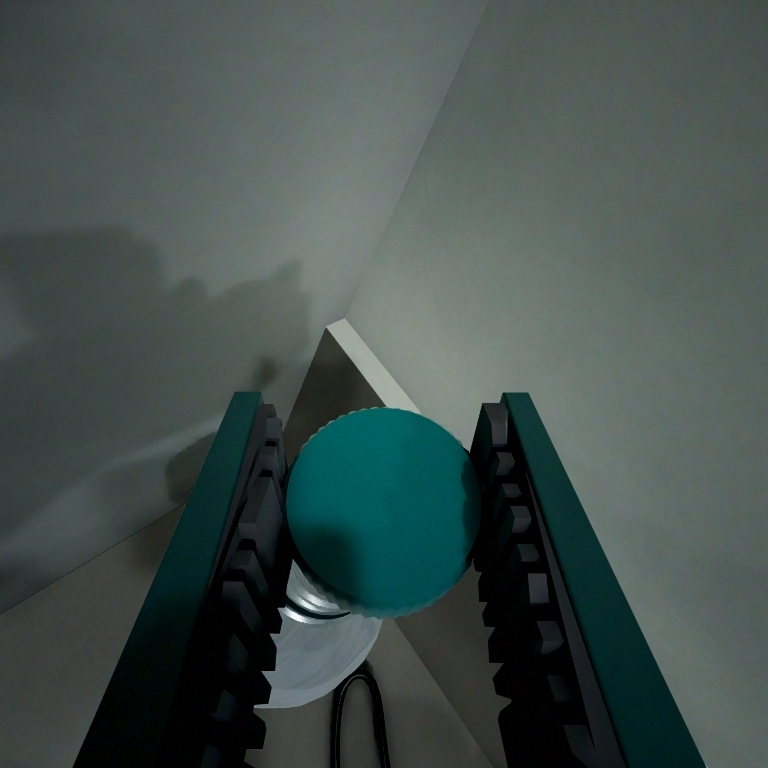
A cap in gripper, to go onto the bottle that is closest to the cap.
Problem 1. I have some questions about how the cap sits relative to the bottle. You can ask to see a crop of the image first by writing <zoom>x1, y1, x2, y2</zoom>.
<zoom>150, 380, 510, 740</zoom>
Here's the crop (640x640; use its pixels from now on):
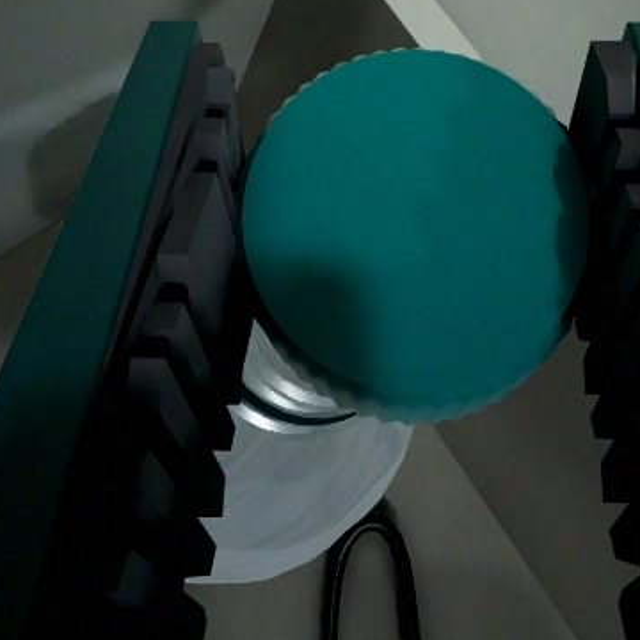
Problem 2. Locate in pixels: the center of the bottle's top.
(341, 285)
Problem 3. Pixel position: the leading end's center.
(413, 240)
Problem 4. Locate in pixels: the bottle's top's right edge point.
(445, 292)
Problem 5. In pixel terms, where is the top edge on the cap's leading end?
(413, 93)
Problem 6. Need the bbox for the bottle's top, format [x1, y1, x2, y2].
[227, 177, 443, 413]
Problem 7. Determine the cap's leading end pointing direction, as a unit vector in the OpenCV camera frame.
[-0.02, 0.55, 0.84]
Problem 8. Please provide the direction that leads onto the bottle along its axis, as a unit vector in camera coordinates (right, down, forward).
[-0.35, 0.48, 0.80]
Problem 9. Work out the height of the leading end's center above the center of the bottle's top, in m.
0.0250
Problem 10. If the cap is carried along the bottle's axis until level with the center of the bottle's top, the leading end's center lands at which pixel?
(344, 285)
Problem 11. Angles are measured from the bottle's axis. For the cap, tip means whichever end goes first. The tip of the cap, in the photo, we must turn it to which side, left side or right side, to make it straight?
left
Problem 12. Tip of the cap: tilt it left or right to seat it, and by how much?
Left by 19°
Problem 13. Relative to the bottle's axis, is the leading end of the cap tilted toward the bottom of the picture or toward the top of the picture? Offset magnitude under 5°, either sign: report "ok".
ok
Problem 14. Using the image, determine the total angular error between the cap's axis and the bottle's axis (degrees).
19
